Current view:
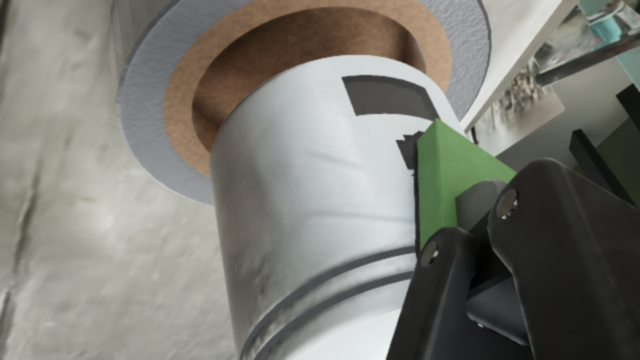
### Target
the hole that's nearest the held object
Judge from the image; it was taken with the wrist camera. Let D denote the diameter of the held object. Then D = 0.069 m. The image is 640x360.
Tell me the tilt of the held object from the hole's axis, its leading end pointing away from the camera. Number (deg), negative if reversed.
8.4
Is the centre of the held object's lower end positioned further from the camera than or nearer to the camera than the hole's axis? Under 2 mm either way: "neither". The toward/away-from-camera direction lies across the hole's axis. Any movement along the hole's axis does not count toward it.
neither
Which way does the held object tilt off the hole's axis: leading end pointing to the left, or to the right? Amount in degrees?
Right, 0.1°
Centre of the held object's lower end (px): [334, 158]
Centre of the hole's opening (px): [311, 101]
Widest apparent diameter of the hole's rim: 241 px
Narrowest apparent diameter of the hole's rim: 160 px
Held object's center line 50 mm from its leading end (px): [382, 306]
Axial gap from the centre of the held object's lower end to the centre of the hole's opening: 21.8 mm
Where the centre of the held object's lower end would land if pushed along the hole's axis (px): [316, 101]
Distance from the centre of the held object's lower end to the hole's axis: 1.3 mm
